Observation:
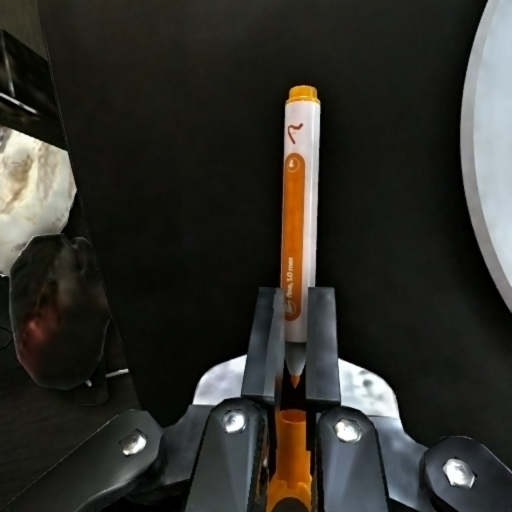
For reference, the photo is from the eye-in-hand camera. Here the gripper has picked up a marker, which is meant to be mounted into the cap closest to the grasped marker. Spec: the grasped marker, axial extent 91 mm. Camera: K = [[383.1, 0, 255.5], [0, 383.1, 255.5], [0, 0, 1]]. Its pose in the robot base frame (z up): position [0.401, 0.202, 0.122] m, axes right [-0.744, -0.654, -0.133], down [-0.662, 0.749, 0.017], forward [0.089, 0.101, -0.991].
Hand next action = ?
Move the marker 2.3 mm towards the camera. Then slide it straight in.

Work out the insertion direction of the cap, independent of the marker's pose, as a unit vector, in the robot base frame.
[-0.65, 0.76, 0.00]

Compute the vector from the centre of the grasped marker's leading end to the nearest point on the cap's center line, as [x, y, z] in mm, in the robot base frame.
[0.0, 0.0, 2.3]

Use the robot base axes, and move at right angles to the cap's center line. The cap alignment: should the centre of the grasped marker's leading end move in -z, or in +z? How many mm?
+z, 2.3 mm
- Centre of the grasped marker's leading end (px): [294, 389]
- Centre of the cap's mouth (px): [294, 416]
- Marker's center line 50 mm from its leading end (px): [299, 227]
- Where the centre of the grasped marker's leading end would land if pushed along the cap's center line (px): [294, 412]
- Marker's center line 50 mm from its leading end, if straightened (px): [298, 227]
